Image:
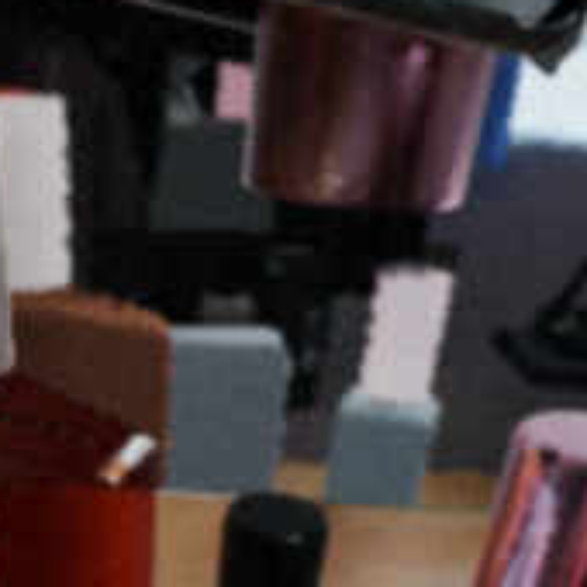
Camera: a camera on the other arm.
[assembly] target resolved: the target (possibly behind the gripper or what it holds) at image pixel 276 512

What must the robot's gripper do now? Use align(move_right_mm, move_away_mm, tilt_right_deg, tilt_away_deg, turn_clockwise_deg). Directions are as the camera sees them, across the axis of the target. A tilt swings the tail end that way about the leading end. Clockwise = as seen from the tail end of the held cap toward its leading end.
align(-2.6, -1.6, 0, 1, 0)
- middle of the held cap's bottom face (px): (351, 192)
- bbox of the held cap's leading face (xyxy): [242, 176, 463, 211]
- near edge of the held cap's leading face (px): (350, 208)

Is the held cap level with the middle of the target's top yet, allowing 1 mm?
no
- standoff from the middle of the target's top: 31 mm
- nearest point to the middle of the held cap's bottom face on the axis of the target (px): (320, 191)
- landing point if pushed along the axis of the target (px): (301, 509)
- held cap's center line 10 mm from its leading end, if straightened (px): (372, 55)
